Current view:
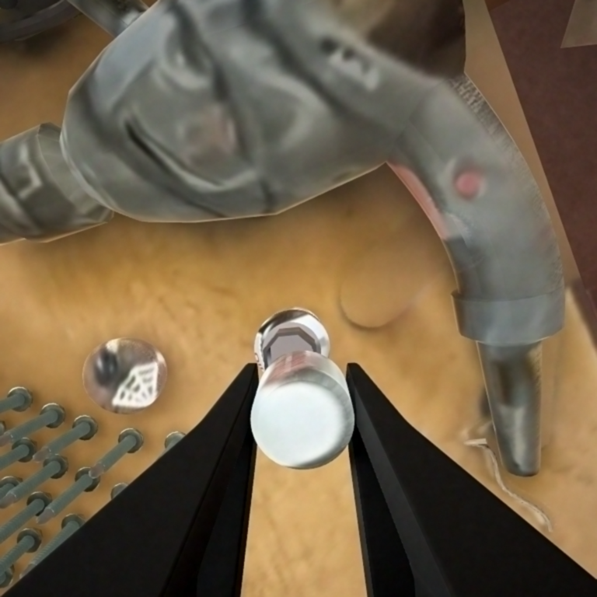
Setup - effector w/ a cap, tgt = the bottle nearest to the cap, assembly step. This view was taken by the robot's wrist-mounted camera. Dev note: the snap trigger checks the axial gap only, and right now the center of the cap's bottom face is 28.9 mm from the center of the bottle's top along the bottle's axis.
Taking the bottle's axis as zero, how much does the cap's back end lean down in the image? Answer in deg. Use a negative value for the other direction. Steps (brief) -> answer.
Leading end at (302, 394)
20 mm back along its center line: (302, 423)
If it were straight, that would be at (303, 417)
The difference has a component of 5.8 px down in the image
At about 4.04 px/mm, that's 5.8 / 4.04 = 1.4 mm
Its back end leans asin(1.4 / 20) = 4° that way, so its leading end points up in the image
Answer: 4
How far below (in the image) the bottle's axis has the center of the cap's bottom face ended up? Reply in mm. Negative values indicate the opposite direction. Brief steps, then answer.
Leading end at (302, 394), bottle at (290, 358)
Gap along the axis ≈ 28.9 mm
Pushed straight on, it lands at (302, 373)
Its miss has a component of 14.2 px down in the image
Scale that way ≈ 2.64 px/mm
Offset = 14.2 / 2.64 = 5.4 mm
Answer: 5.4
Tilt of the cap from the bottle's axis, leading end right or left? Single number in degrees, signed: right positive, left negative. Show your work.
Leading end at (302, 394)
20 mm back along its center line: (302, 423)
If it were straight, that would be at (303, 417)
The difference has a component of 1.0 px left
At about 4.07 px/mm, that's 1.0 / 4.07 = 0.2 mm
Its back end leans asin(0.2 / 20) = 1° that way, so its leading end points right
Answer: 1
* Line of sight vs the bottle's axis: 11°
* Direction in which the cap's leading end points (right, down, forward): [0.02, -0.09, 1.00]
